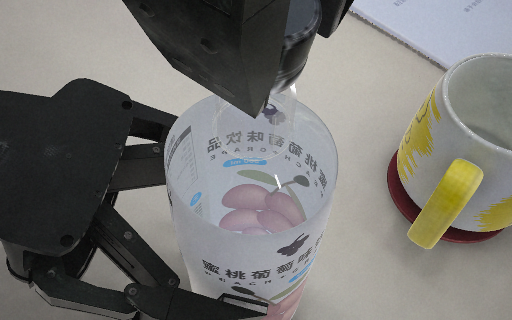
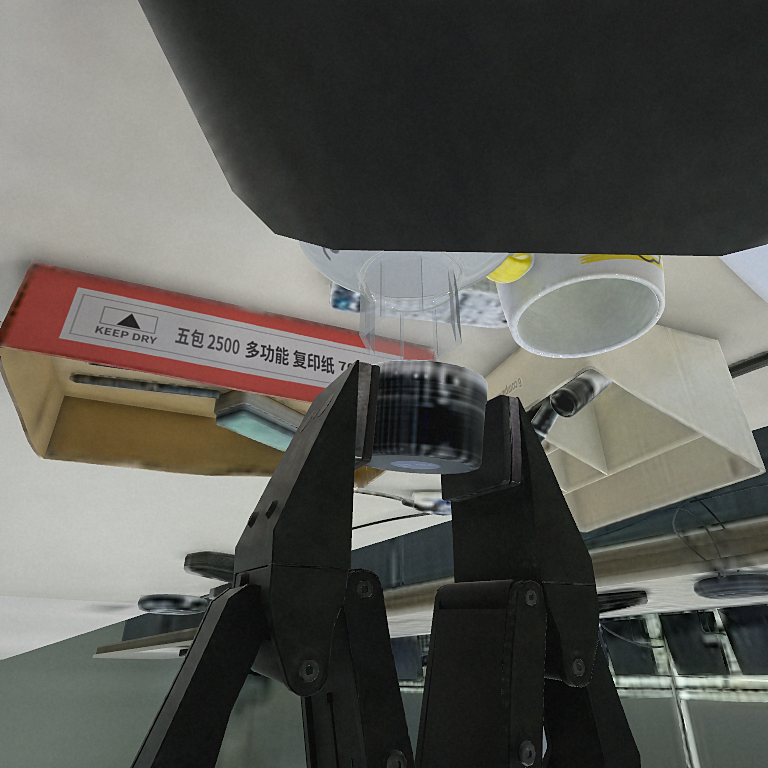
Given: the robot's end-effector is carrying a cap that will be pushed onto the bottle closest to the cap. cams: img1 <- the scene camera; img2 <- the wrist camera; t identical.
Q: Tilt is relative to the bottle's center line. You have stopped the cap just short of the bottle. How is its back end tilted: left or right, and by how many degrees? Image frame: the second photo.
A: Left, 5°

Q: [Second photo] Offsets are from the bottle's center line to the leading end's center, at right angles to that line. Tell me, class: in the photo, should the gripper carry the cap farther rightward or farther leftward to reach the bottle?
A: It should carry it farther leftward.

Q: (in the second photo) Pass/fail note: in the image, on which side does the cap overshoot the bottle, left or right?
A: Right

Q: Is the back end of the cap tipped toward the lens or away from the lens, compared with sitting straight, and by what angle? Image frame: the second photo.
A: Away from the lens, 11°

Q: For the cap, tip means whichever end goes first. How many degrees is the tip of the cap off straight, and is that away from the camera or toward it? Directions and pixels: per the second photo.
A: 11°, toward the camera

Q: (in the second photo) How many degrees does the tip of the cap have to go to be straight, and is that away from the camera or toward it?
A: 11°, away from the camera

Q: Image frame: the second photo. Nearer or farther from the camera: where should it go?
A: farther
